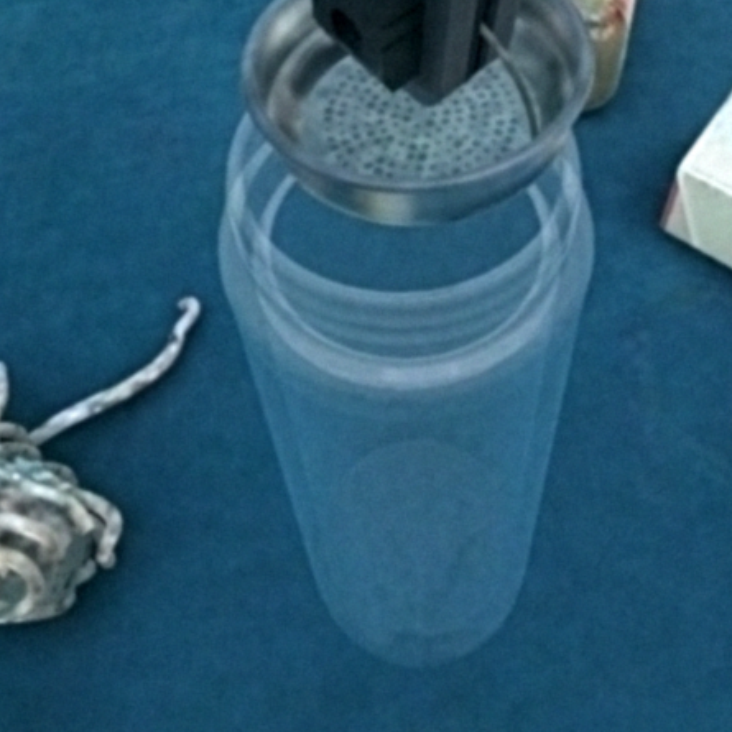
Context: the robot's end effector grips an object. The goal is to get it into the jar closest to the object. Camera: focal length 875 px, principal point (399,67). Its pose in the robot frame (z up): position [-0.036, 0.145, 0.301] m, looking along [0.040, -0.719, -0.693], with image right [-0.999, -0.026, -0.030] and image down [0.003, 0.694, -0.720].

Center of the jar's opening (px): (402,149)
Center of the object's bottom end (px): (420,117)
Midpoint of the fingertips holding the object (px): (422,13)
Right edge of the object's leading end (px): (556,109)
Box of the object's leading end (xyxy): [285, 26, 557, 229]
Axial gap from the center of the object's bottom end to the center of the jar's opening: 8.2 mm
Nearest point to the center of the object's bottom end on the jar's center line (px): (400,115)
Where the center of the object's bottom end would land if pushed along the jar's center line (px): (420,150)

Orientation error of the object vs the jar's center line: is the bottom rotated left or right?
Right

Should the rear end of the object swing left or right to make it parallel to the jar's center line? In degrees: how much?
2° right

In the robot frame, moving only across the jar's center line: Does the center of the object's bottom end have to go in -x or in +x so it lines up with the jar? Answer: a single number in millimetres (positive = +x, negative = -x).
3.1

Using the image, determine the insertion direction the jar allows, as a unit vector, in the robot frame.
[0.00, 0.00, -1.00]

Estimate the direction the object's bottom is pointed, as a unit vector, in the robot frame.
[-0.04, -0.02, -1.00]

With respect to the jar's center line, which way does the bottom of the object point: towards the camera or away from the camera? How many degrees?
1° away

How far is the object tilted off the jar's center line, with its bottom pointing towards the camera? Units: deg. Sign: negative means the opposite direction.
-1
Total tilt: 2°
